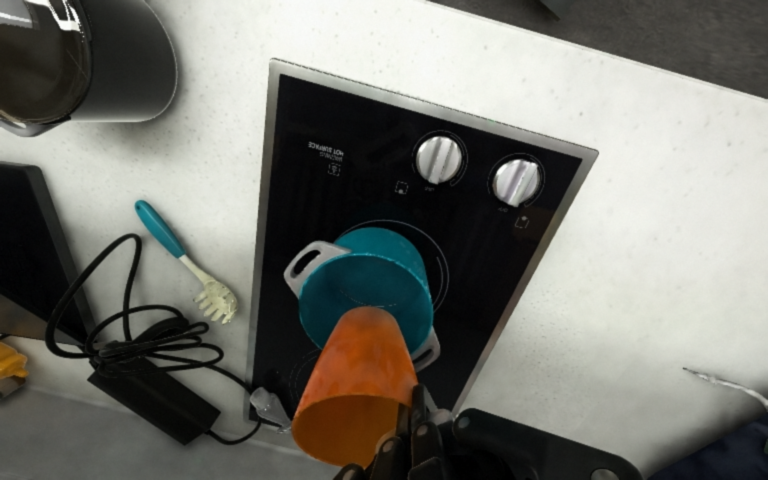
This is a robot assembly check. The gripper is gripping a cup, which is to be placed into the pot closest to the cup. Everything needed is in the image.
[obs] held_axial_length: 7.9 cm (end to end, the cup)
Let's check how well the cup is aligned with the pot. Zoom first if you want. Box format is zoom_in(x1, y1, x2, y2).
zoom_in(240, 190, 520, 470)
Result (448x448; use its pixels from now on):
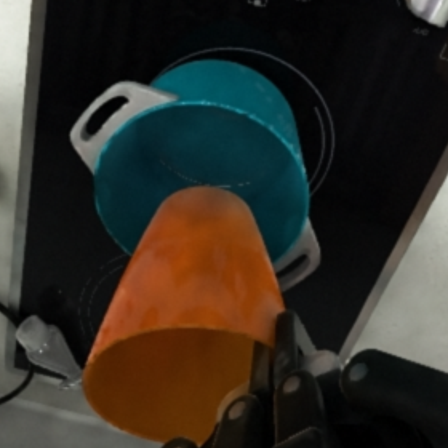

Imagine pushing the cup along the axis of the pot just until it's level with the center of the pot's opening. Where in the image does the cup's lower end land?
[206, 214]

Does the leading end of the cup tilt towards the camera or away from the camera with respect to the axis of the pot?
towards

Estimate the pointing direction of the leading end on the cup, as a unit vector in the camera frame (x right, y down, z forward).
[0.00, -0.47, 0.88]

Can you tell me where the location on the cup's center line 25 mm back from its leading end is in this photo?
[201, 263]

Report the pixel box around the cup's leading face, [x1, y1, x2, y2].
[155, 184, 253, 255]

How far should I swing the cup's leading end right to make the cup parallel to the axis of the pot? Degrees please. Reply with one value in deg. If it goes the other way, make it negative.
6

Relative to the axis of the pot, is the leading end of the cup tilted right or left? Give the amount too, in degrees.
6° left

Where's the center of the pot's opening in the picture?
[199, 200]

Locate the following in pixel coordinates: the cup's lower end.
[204, 222]

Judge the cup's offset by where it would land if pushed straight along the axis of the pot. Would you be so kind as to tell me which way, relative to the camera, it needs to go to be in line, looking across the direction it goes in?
Toward the camera

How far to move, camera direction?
8.3 mm toward the camera.

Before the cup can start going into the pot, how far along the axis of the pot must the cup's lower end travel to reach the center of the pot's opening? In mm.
5.7 mm
